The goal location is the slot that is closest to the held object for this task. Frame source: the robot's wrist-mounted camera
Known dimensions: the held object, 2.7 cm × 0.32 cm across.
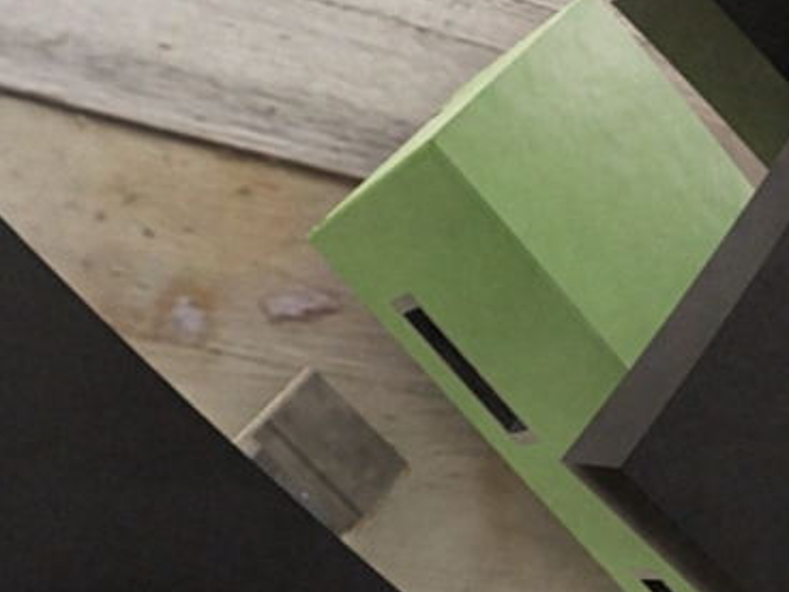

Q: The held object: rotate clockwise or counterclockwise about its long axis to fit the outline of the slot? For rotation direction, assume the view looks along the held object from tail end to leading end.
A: clockwise

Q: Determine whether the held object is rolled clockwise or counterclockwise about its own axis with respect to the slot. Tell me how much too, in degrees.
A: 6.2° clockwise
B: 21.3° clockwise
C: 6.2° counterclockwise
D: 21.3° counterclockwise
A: C

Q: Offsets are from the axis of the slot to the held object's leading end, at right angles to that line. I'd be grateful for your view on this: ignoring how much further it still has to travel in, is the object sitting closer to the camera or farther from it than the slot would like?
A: farther

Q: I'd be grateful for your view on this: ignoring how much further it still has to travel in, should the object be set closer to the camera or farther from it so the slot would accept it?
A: closer

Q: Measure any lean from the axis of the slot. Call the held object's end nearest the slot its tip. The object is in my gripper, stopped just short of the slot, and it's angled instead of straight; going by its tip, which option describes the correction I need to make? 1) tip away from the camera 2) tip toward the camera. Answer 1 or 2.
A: 2

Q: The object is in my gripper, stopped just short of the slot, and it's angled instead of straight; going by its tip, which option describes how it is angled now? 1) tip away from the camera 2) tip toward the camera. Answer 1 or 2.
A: 1

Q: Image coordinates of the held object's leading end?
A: (360, 418)

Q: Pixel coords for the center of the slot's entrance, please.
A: (466, 372)

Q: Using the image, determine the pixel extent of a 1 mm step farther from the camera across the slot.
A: 2.6

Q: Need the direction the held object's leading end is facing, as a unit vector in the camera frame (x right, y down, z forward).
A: [0.62, -0.58, 0.53]

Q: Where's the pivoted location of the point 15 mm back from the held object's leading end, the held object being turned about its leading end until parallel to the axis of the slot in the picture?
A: (306, 475)

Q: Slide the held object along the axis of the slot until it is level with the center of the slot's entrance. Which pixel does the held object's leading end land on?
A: (412, 360)

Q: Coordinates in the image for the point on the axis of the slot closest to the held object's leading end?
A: (412, 434)
